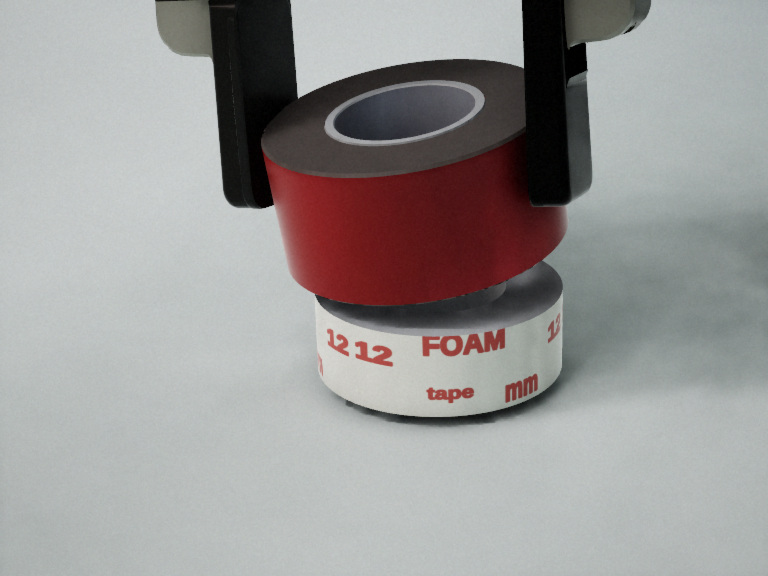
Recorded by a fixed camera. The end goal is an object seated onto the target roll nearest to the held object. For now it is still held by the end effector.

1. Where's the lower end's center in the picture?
[425, 238]
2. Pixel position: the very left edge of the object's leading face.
[285, 259]
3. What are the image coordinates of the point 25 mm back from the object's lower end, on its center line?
[403, 114]
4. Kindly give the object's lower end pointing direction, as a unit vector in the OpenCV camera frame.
[0.17, 0.88, 0.44]
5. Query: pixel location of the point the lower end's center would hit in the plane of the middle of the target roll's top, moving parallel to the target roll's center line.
[426, 275]
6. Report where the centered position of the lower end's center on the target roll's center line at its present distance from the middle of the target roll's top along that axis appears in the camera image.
[437, 247]
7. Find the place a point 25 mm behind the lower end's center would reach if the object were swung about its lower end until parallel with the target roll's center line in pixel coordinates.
[423, 109]
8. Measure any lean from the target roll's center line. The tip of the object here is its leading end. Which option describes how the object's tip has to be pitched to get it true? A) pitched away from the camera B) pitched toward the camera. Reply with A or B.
B
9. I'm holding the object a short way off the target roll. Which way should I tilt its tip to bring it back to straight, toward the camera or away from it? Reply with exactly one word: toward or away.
toward
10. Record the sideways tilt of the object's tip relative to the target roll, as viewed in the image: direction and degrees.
Right, 8°
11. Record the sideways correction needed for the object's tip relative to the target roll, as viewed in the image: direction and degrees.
Left, 8°
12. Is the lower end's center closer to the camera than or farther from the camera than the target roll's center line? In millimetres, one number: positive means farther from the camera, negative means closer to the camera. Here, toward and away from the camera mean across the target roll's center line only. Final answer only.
5.0
